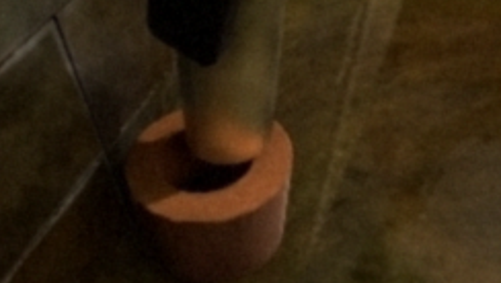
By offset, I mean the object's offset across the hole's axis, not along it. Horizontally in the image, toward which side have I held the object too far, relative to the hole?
The right.
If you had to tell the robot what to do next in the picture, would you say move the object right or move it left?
I'd say move it left.
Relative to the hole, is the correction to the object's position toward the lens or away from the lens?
Toward the lens
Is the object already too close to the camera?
No
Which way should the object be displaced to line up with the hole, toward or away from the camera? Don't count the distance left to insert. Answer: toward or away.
toward
